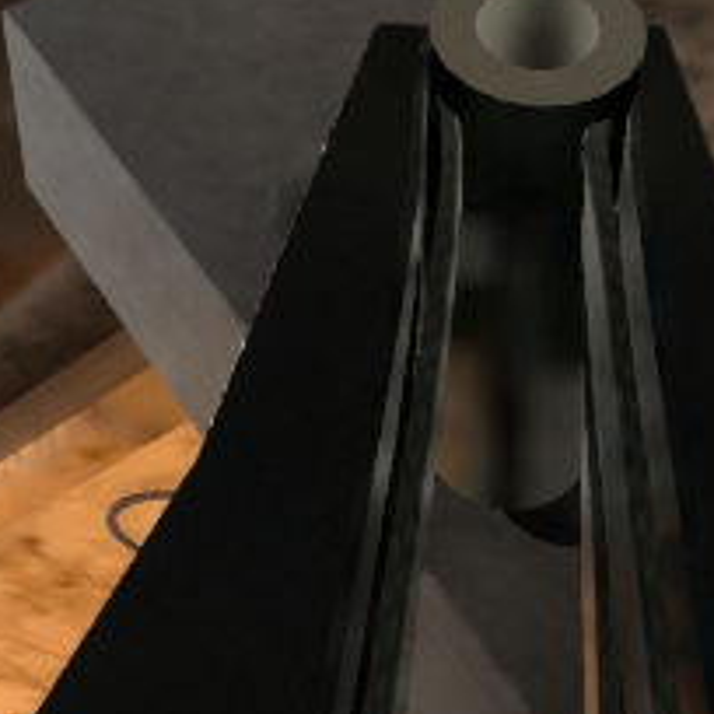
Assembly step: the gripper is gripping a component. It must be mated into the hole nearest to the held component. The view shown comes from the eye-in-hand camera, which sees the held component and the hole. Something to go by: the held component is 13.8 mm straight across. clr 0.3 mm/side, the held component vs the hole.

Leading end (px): [508, 422]
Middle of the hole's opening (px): [563, 457]
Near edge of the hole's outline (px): [539, 540]
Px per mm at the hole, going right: 11.6
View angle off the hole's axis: 26°
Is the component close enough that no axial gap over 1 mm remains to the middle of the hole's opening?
No
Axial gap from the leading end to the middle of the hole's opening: 14.4 mm
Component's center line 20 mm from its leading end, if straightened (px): [545, 288]
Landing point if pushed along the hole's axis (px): [486, 502]
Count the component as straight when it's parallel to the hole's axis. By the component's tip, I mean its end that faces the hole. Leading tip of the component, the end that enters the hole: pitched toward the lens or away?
Toward the lens
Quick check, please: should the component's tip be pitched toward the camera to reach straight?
No
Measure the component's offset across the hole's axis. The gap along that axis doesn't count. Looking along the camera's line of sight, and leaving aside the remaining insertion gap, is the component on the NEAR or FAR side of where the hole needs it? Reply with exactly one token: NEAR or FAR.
NEAR
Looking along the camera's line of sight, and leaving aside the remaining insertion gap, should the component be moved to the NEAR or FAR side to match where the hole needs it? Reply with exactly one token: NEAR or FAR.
FAR
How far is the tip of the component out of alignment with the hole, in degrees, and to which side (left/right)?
7 degrees, right
